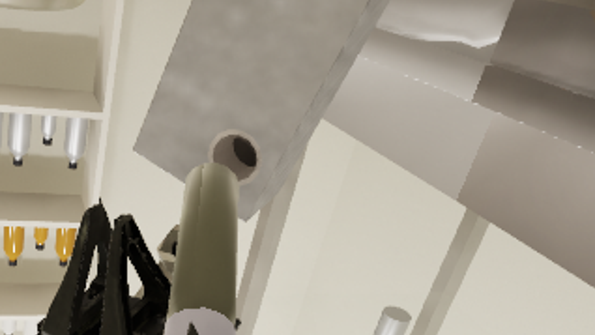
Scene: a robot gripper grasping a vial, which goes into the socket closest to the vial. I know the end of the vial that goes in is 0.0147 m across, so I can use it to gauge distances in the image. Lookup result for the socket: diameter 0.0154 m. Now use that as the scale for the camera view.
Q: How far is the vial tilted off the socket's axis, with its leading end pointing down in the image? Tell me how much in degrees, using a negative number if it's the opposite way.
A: -14.8

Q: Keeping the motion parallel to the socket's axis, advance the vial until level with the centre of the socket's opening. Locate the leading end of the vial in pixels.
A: [256, 152]

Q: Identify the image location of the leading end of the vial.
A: [211, 184]

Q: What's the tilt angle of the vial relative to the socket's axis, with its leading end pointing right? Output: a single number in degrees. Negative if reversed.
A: -21.0

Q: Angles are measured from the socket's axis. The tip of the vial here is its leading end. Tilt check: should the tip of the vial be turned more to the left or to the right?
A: right

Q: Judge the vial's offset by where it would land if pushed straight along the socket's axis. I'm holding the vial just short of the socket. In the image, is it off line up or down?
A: up

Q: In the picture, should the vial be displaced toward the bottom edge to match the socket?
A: Yes

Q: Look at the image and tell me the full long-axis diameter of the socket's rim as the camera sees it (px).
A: 47

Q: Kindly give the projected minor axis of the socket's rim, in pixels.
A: 43

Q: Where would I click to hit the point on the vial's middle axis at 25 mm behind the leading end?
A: [207, 240]

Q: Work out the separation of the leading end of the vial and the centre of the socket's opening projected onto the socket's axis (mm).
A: 35.5

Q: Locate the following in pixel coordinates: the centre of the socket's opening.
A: [234, 158]

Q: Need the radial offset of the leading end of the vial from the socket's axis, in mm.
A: 8.0
